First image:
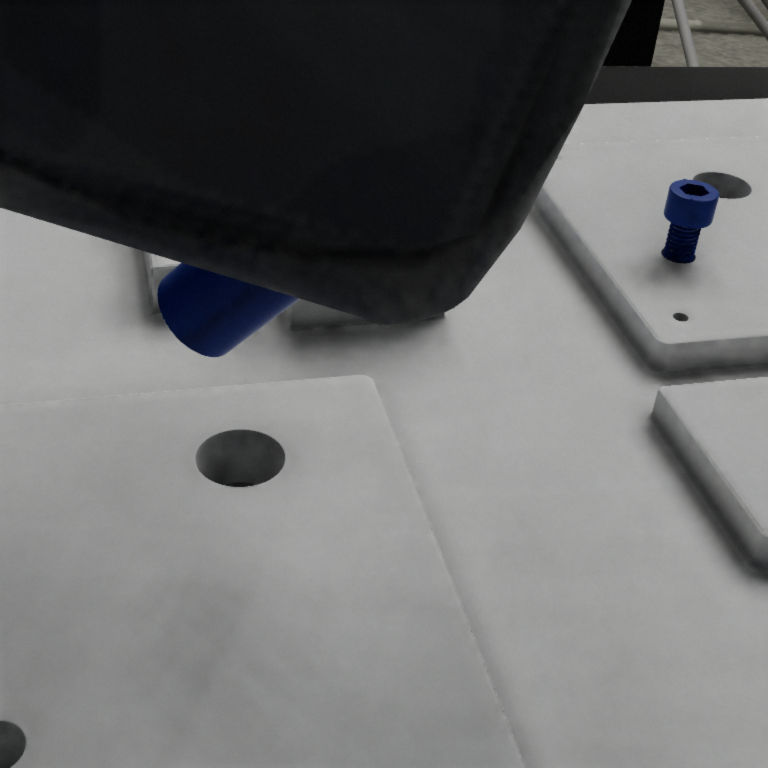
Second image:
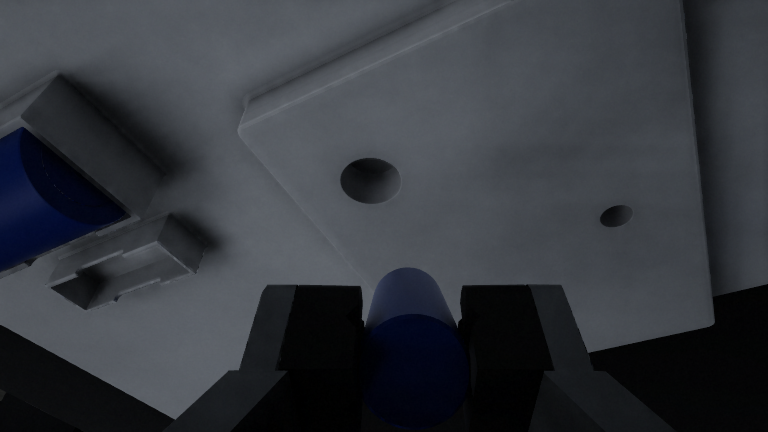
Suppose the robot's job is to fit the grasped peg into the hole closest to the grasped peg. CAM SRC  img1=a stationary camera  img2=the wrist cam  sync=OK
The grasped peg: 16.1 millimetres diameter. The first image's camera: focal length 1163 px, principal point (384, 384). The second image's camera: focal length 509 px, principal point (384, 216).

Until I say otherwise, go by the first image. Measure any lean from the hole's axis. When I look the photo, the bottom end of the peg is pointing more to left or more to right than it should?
left
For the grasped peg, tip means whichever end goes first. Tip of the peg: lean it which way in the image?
Right
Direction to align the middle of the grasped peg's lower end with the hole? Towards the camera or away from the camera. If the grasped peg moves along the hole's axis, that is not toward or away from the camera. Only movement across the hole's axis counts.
away
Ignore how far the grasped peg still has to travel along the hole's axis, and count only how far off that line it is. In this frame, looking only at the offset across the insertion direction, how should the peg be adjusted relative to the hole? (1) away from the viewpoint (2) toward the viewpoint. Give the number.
1
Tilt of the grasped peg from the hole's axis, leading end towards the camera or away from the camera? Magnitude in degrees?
17° away
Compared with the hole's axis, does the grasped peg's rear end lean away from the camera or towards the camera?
towards
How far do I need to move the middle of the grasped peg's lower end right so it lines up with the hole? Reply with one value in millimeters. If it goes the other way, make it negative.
7
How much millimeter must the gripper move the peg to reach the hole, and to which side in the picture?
7 mm to the right
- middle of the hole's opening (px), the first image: (240, 457)
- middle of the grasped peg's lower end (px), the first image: (195, 315)
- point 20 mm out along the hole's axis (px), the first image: (239, 371)
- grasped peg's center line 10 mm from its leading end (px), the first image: (234, 285)
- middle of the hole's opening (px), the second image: (370, 182)
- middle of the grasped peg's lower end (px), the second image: (407, 301)
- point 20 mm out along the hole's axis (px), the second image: (367, 234)
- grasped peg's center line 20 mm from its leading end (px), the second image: (409, 322)
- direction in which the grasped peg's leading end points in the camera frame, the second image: [0.03, -0.03, 1.00]
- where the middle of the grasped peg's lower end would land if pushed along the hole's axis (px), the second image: (405, 194)
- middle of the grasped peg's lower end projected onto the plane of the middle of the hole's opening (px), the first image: (200, 485)
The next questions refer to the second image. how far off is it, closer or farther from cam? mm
farther, 4 mm
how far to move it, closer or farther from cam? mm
closer, 4 mm
